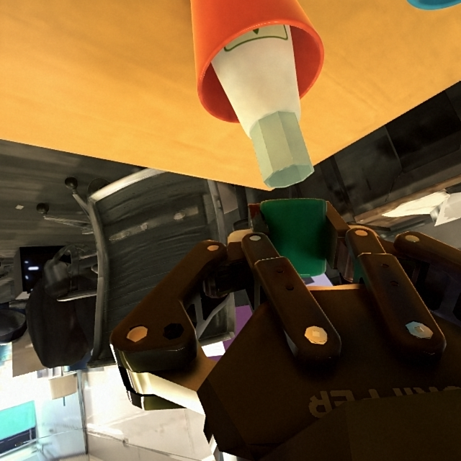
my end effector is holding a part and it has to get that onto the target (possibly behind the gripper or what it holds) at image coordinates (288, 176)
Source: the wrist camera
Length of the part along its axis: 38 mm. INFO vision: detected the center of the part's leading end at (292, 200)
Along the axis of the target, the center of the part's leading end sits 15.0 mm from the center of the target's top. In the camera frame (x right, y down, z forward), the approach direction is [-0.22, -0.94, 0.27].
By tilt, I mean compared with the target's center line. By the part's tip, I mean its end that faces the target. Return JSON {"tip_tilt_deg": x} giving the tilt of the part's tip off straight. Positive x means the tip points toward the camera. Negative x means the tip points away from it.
{"tip_tilt_deg": 13.6}
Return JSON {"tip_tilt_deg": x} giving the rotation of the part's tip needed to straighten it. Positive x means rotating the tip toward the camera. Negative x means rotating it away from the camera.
{"tip_tilt_deg": -13.6}
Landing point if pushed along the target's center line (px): (284, 175)
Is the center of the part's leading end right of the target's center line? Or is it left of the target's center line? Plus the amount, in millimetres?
Left, 1.9 mm
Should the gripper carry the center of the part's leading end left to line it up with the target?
No
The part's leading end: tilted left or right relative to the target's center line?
Right
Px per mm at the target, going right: 1.9
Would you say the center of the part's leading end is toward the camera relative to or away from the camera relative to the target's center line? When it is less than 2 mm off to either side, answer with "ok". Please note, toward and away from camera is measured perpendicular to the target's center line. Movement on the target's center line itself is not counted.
Toward
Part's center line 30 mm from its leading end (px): (293, 256)
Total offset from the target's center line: 3.9 mm
